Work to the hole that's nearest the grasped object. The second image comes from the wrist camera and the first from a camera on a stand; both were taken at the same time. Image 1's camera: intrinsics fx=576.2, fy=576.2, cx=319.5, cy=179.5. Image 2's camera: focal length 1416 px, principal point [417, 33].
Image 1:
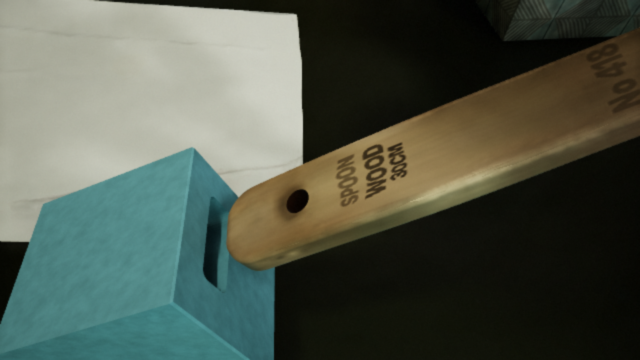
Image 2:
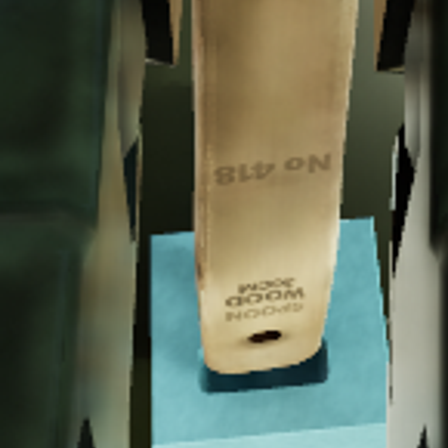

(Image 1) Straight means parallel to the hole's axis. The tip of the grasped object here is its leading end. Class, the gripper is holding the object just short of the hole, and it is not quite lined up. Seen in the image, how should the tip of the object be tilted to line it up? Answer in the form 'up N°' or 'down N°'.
up 3°

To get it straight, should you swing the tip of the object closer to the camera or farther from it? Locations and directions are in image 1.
closer

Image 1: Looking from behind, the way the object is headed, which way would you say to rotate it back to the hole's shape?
Clockwise.
